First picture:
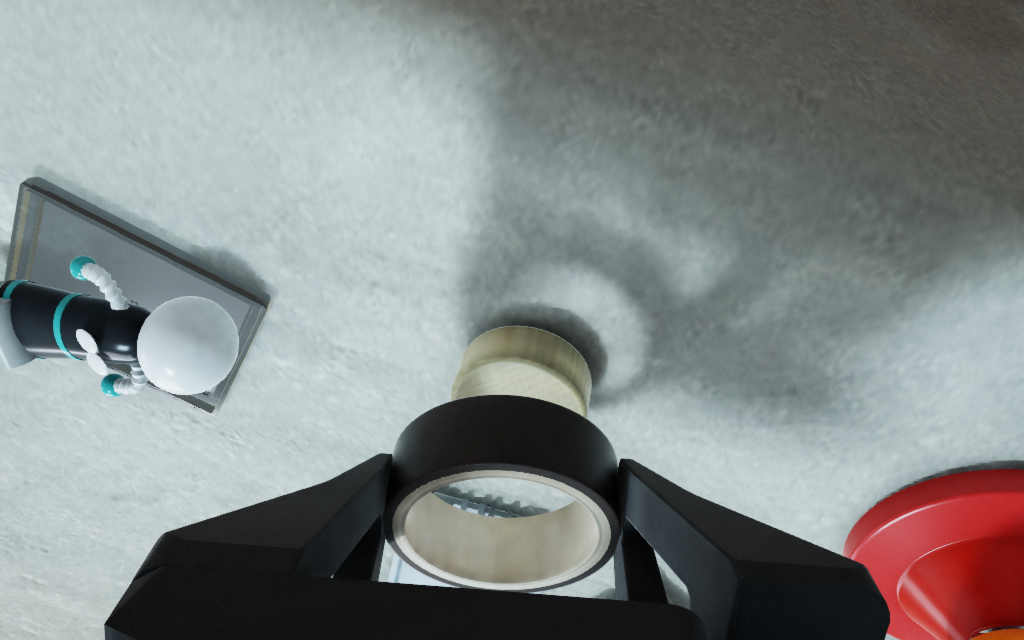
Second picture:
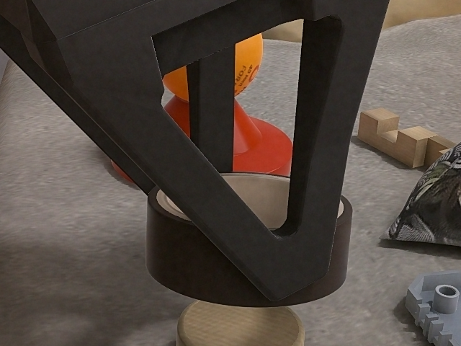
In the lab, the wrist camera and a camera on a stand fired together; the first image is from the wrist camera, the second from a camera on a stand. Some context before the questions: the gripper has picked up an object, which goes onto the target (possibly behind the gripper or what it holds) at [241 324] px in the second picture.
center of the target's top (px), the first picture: [517, 410]
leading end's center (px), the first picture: [504, 467]
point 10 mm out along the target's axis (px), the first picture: [509, 442]
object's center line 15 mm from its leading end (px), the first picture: [501, 526]
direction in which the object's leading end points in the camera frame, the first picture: [0.04, -0.70, 0.72]
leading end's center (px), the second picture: [245, 265]
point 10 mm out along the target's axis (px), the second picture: [243, 290]
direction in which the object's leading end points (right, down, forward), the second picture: [-0.05, 0.96, 0.28]
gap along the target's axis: 17.0 mm
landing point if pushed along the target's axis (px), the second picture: [241, 324]
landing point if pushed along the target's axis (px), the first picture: [518, 411]
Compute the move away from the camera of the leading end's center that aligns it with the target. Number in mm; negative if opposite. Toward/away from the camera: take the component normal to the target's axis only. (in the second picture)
-0.3
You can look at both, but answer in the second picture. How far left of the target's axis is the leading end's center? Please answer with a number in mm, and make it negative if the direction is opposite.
-0.1
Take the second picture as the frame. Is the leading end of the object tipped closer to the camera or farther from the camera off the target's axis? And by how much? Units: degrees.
closer, 9 degrees
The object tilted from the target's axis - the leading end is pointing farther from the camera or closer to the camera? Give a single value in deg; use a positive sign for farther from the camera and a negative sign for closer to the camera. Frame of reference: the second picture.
-9
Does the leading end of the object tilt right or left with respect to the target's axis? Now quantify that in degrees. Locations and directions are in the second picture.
0 degrees
